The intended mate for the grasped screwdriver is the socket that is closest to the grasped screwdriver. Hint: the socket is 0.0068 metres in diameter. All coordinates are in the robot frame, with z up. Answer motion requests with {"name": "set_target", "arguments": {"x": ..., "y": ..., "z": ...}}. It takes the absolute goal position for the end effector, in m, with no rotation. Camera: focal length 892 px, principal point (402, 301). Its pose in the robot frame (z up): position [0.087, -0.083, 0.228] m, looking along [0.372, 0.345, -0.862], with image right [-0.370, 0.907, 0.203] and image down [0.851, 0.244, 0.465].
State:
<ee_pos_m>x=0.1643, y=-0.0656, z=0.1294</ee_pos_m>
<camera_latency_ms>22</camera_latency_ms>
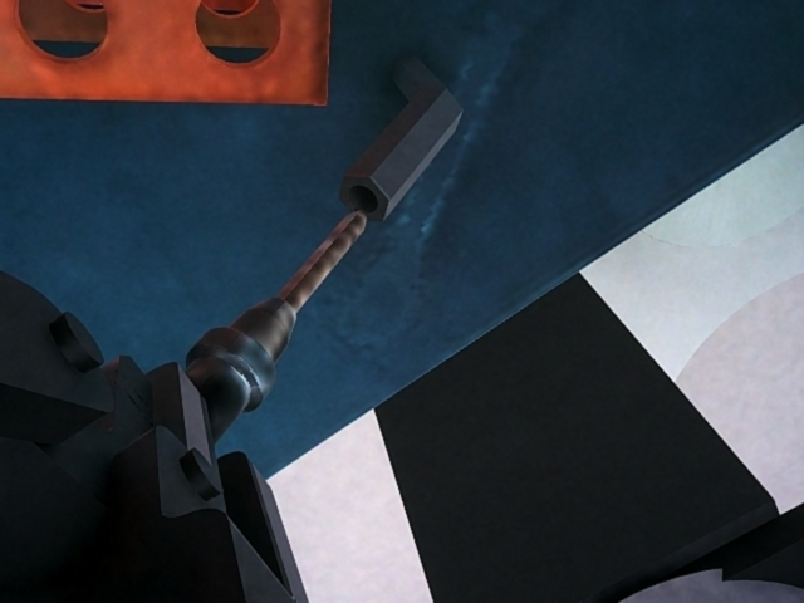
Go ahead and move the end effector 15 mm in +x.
{"name": "set_target", "arguments": {"x": 0.1793, "y": -0.0656, "z": 0.1294}}
